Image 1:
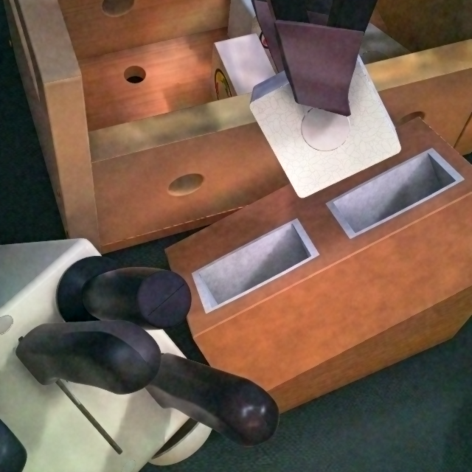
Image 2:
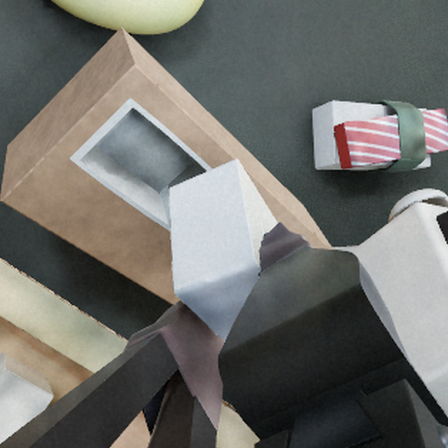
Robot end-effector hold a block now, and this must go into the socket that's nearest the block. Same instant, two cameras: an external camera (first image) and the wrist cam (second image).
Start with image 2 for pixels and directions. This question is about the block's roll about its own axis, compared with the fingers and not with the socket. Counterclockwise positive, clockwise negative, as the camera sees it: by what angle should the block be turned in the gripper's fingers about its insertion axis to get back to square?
8°
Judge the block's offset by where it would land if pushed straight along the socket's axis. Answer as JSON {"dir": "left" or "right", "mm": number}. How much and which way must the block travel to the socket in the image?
{"dir": "left", "mm": 18}
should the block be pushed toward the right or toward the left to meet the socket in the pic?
toward the left
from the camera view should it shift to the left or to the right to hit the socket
to the left
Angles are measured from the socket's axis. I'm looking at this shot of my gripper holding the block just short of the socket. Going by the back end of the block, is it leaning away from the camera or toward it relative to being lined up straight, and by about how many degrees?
Away from the camera, 8°
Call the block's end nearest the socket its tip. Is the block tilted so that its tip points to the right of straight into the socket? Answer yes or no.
yes
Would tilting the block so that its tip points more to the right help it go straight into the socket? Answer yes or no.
no
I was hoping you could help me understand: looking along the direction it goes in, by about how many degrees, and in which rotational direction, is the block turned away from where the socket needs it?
13° clockwise
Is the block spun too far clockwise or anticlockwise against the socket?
clockwise
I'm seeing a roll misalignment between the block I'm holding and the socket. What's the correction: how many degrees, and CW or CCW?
13° CCW
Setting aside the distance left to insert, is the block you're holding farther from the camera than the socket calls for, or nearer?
Farther
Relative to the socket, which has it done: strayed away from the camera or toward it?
away
